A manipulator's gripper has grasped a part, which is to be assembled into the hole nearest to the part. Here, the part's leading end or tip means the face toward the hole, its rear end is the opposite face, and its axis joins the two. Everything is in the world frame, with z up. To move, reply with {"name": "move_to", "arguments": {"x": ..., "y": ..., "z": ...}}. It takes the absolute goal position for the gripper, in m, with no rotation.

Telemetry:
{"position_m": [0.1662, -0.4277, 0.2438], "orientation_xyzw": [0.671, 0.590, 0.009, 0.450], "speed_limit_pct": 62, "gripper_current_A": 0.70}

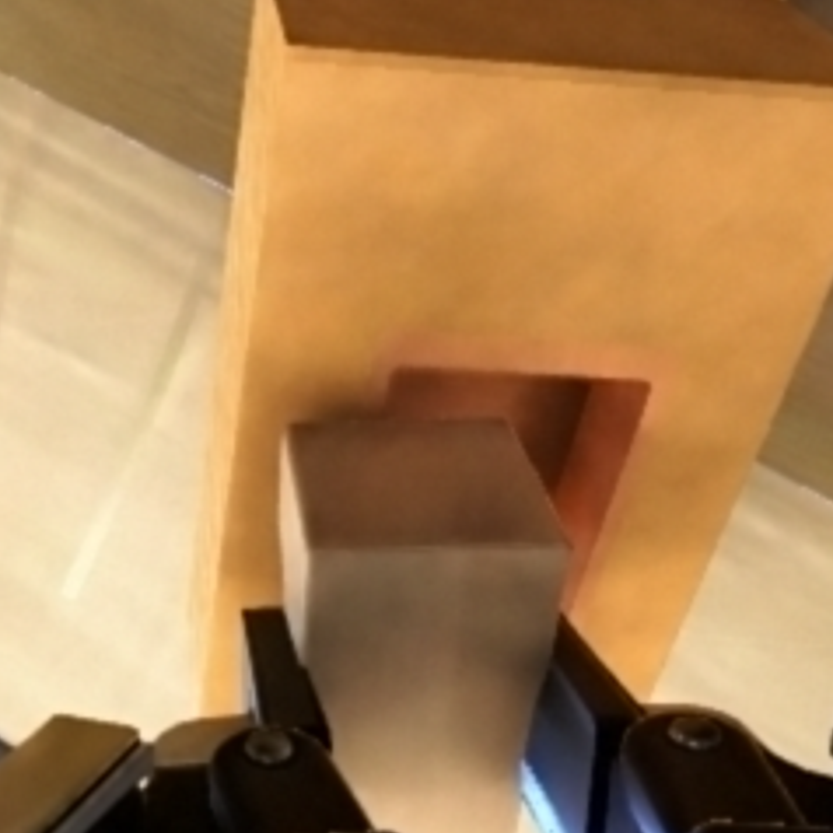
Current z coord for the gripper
0.2438 m
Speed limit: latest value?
62%
